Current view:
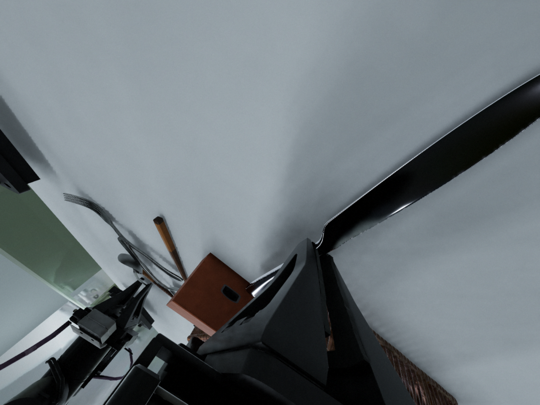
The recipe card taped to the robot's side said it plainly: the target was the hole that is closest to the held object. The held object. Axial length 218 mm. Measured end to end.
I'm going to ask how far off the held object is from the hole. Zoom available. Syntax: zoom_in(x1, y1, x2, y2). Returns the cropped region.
zoom_in(210, 240, 310, 340)
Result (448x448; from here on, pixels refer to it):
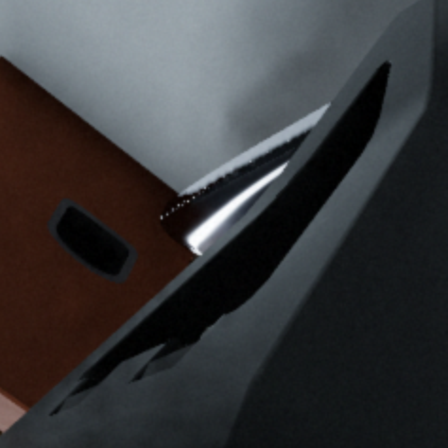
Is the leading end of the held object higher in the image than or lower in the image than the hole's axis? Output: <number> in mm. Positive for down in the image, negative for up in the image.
+6.0
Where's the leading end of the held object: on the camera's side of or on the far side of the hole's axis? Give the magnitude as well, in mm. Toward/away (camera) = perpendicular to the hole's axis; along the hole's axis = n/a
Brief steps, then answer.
Leading end at (180, 238), hole at (92, 242)
Gap along the axis ≈ 30.1 mm
Pushed straight in, it lands at (121, 259)
Its miss has a component of 25.3 px away from the camera
Scale that way ≈ 3.83 px/mm
Offset = 25.3 / 3.83 = 6.6 mm
Answer: 6.6 mm to the far side
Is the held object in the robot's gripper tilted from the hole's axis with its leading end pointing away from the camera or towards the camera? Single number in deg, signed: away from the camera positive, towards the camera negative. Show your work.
If it were straight, the held object would be seen about 30° from end-on
It's seen about 30° from end-on
Its tail end leans 30 - 30 = 0°
Answer: 0
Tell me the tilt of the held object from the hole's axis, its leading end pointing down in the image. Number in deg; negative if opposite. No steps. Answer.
+7
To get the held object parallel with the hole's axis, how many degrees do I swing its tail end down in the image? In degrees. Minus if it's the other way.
+7
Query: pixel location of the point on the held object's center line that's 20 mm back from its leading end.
(222, 211)
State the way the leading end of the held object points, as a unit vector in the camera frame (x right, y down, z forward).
[-0.51, 0.60, 0.62]
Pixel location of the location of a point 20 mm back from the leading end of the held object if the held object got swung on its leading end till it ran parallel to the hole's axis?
(227, 222)
